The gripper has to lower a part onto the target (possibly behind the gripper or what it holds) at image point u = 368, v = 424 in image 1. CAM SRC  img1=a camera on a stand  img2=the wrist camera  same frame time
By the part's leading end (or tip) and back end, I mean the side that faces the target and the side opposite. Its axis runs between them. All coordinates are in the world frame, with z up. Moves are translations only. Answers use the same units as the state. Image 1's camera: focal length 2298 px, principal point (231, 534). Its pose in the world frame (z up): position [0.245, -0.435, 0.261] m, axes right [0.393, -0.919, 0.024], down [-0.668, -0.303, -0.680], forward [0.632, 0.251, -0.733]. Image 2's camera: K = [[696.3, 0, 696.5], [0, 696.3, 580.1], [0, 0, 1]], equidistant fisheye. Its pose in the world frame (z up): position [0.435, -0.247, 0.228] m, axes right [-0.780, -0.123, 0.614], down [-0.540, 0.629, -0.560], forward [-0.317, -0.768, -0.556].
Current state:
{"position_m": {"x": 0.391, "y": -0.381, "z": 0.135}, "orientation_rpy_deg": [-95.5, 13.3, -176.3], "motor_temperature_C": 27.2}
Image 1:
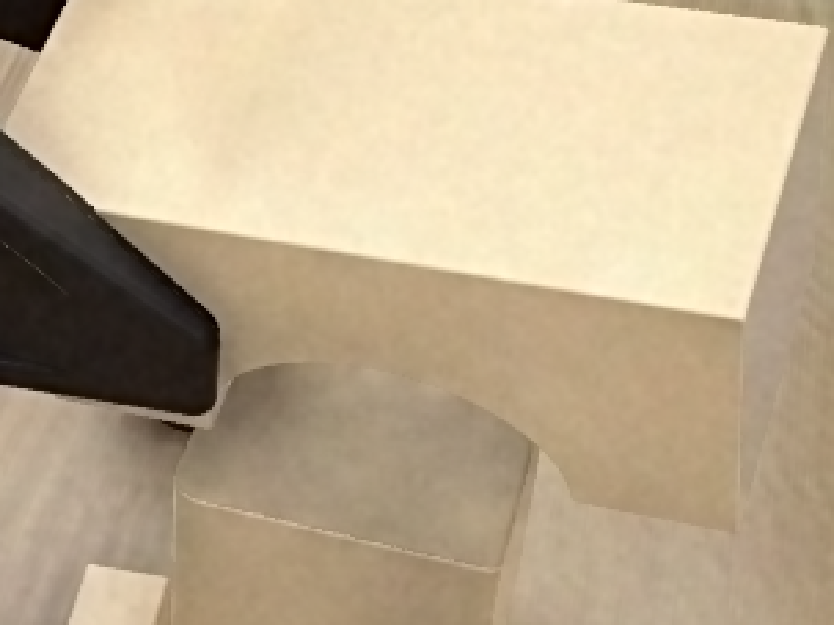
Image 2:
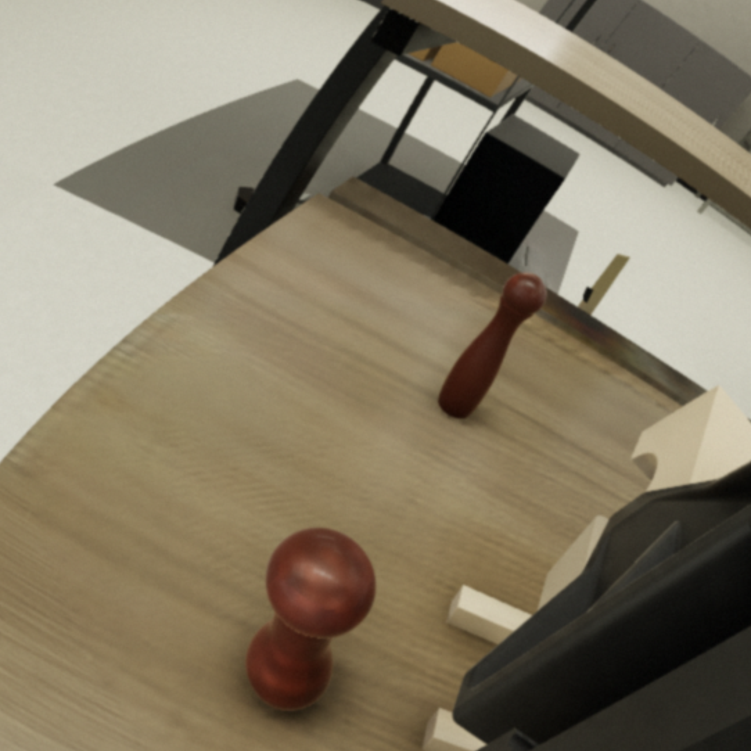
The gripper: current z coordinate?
0.135 m
